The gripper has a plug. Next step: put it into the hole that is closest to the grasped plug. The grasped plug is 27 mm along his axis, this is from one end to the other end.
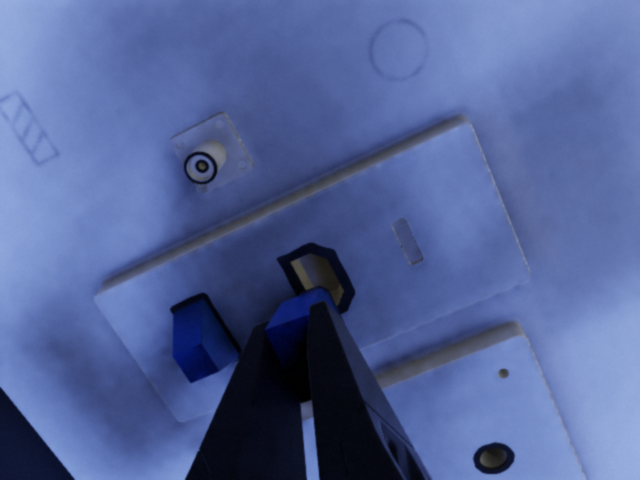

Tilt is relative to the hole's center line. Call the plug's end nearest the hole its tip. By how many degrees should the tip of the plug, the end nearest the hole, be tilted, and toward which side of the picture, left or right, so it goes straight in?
11° to the left
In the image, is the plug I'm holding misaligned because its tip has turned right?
Yes
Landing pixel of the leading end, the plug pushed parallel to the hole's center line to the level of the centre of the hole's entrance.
[325, 306]
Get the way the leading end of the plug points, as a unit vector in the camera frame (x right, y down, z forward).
[0.20, -0.31, 0.93]
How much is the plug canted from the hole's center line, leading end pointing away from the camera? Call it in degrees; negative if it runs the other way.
3
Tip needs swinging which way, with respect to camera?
Toward the camera.
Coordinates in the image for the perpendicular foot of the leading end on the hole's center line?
[319, 290]
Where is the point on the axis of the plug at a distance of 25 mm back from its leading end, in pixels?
[305, 356]
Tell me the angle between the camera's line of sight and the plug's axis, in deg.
27°
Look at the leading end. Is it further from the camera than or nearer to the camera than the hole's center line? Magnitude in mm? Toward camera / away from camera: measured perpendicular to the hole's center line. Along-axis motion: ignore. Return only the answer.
Further, 7.2 mm
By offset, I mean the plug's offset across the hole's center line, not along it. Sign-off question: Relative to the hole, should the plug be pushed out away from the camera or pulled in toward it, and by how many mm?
In toward the camera, 7.2 mm
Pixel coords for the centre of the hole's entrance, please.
[319, 283]
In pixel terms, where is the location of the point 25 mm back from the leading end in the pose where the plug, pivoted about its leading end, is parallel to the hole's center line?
[324, 362]
